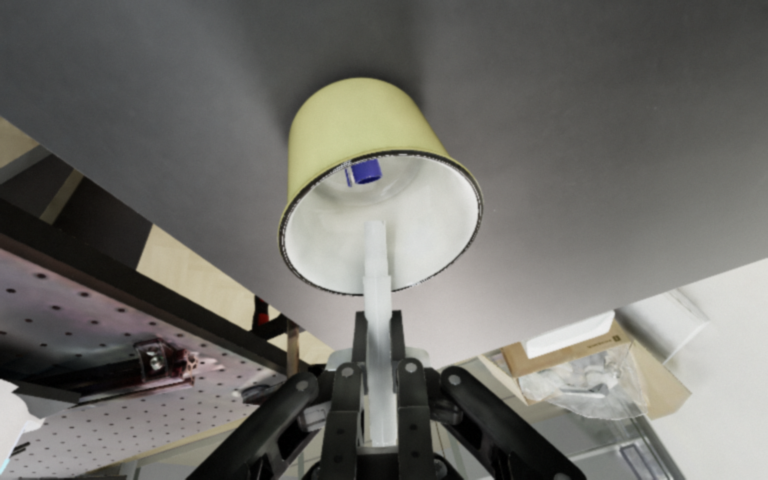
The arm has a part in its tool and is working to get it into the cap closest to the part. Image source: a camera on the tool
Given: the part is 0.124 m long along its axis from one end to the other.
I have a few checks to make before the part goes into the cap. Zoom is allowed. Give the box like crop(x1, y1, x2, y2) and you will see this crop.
crop(310, 150, 490, 330)
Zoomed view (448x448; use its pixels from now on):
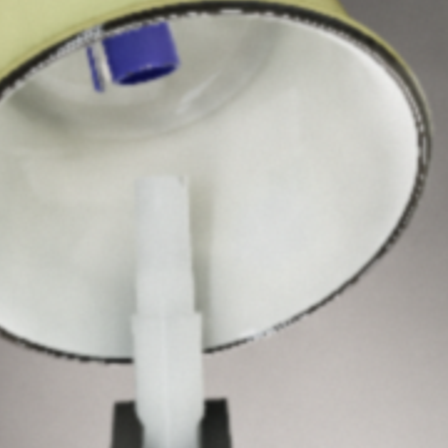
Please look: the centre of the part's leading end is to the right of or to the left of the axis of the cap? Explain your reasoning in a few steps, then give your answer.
Leading end at [160, 178], cap at [147, 75]
Gap along the axis ≈ 22.7 mm
Pushed straight in, it lands at [133, 79]
Its miss has a component of 14.3 px to the left
Scale that way ≈ 4.52 px/mm
Offset = 14.3 / 4.52 = 3.2 mm
Answer: Left
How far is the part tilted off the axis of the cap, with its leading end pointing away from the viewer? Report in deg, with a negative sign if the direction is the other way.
0
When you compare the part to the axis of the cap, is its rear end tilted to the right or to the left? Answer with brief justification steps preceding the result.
Leading end at [160, 178]
50 mm back along its center line: [170, 405]
If it were straight, that would be at [218, 397]
The difference has a component of 48.9 px to the left
At about 4.55 px/mm, that's 48.9 / 4.55 = 10.7 mm
Its rear end leans asin(10.7 / 50) = 12° that way, so its leading end points to the right
Answer: Left
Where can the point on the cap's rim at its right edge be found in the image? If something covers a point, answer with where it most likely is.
[176, 67]
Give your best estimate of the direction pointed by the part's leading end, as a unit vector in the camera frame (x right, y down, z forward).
[-0.04, -1.00, 0.02]
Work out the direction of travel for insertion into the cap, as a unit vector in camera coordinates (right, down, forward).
[-0.26, -0.97, 0.02]
